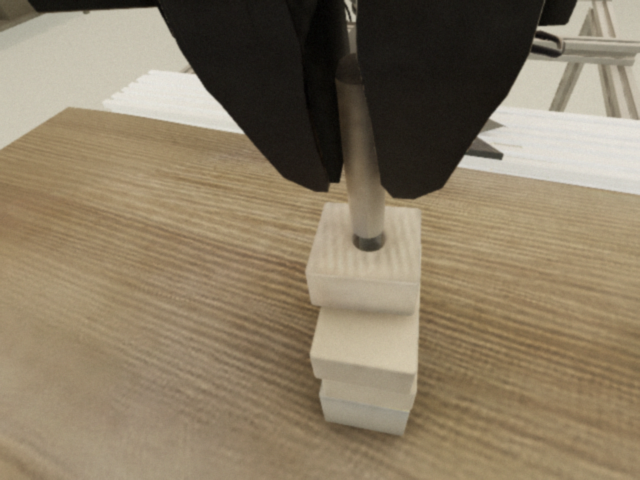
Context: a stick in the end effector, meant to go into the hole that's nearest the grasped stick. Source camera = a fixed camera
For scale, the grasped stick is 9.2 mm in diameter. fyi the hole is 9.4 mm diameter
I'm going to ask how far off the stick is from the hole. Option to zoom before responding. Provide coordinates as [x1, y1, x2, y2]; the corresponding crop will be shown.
[240, 120, 410, 290]
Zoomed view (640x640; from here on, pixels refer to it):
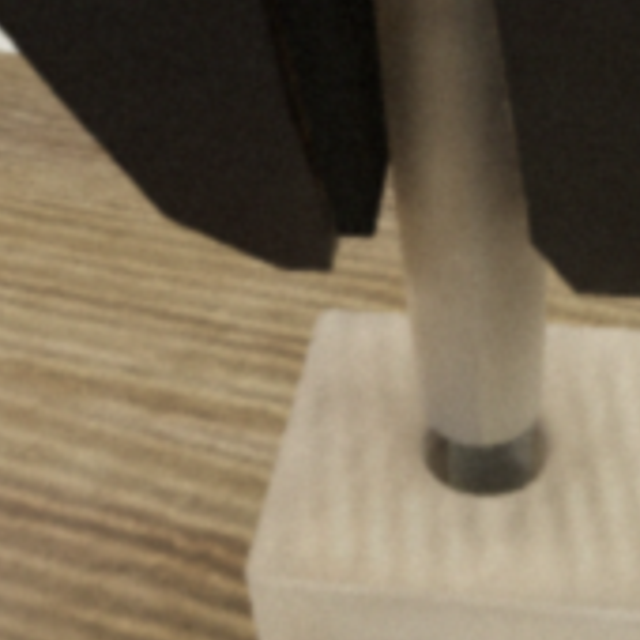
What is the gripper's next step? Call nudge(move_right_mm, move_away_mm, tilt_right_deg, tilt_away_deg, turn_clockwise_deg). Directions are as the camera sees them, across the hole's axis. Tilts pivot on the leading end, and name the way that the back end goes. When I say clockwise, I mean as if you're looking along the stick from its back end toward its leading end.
nudge(0.3, 0.2, 2, 10, 0)
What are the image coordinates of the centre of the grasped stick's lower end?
[481, 396]
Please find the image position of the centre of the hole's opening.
[485, 444]
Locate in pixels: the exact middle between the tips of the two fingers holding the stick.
[472, 139]
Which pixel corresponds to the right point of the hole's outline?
[549, 445]
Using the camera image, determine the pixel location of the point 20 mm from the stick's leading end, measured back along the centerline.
[471, 213]
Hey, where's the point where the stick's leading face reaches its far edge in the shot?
[482, 345]
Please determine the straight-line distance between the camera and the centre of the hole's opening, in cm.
10.8 cm
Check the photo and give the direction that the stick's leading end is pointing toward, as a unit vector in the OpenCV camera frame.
[0.14, 0.53, 0.84]
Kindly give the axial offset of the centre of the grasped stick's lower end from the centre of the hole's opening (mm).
5
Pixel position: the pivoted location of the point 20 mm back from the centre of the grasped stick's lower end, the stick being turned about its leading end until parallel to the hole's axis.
[485, 174]
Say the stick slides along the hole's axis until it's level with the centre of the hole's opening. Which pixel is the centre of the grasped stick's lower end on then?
[480, 445]
